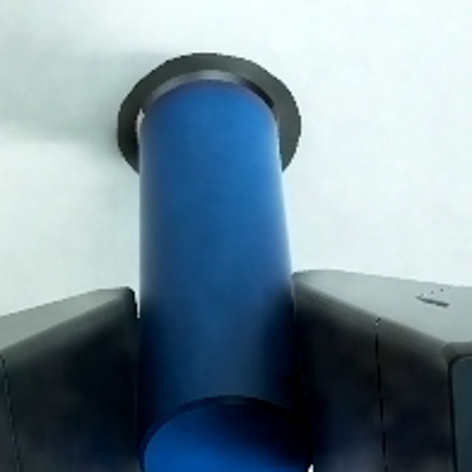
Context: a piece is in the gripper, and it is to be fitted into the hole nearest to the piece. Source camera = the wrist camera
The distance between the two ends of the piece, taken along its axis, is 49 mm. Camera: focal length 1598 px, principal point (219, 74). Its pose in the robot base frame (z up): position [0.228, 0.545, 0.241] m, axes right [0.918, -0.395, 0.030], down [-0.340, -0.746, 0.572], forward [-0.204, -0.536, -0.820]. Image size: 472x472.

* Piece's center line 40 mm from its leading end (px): (220, 385)

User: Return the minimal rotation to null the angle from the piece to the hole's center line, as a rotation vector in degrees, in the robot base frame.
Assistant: [0, 0, 0]
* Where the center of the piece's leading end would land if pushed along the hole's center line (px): (207, 117)
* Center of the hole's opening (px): (208, 129)
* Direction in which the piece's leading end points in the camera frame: [-0.04, -0.58, 0.82]
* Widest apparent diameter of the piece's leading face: 138 px
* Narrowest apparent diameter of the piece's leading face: 109 px

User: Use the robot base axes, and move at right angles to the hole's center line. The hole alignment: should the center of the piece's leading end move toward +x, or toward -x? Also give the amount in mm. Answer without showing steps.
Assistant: -x, 0.6 mm
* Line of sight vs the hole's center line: 37 degrees

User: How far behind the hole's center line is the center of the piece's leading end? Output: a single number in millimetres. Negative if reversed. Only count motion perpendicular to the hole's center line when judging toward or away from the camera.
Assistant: -1.8

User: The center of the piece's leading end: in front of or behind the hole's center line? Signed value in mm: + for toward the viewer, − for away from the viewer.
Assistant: 1.8
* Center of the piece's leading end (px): (207, 133)
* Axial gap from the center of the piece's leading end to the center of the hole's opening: 3.0 mm

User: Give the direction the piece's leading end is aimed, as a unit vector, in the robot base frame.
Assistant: [0.00, 0.01, -1.00]
